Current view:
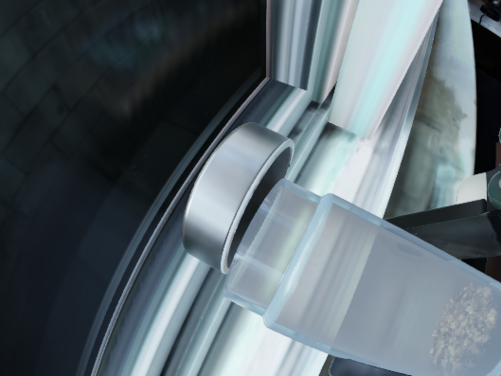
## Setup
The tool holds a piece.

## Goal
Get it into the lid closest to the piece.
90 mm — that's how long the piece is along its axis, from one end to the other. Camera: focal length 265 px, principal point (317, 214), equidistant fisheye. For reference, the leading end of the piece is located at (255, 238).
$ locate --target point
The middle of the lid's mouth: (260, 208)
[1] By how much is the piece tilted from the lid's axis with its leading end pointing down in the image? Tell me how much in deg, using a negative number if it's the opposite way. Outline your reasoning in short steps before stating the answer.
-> Leading end at (255, 238)
50 mm back along its center line: (403, 306)
If it were straight, that would be at (402, 307)
The difference has a component of 1.1 px up in the image
At about 3.17 px/mm, that's 1.1 / 3.17 = 0.3 mm
Its tail end leans asin(0.3 / 50) = 0° that way
Answer: 0
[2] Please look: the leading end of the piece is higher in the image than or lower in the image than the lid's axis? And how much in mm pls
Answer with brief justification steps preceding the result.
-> Leading end at (255, 238), lid at (260, 208)
Gap along the axis ≈ 2.8 mm
Pushed straight in, it lands at (246, 233)
Its miss has a component of 29.1 px down in the image
Scale that way ≈ 3.39 px/mm
Offset = 29.1 / 3.39 = 8.6 mm
Answer: lower, 8.6 mm
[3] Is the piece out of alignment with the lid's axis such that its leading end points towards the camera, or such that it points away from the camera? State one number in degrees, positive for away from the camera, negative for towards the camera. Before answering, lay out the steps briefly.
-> Leading end at (255, 238)
50 mm back along its center line: (403, 306)
If it were straight, that would be at (402, 307)
The difference has a component of 1.0 px towards the camera
At about 1.43 px/mm, that's 1.0 / 1.43 = 0.7 mm
Its tail end leans asin(0.7 / 50) = 1° that way, so its leading end points away from the camera
Answer: 1
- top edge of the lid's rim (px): (291, 150)
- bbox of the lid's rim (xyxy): [226, 146, 291, 269]
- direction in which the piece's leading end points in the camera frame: [-0.90, -0.44, -0.03]
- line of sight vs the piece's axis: 82°
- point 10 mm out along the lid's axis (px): (290, 223)
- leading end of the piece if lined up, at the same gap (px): (268, 212)
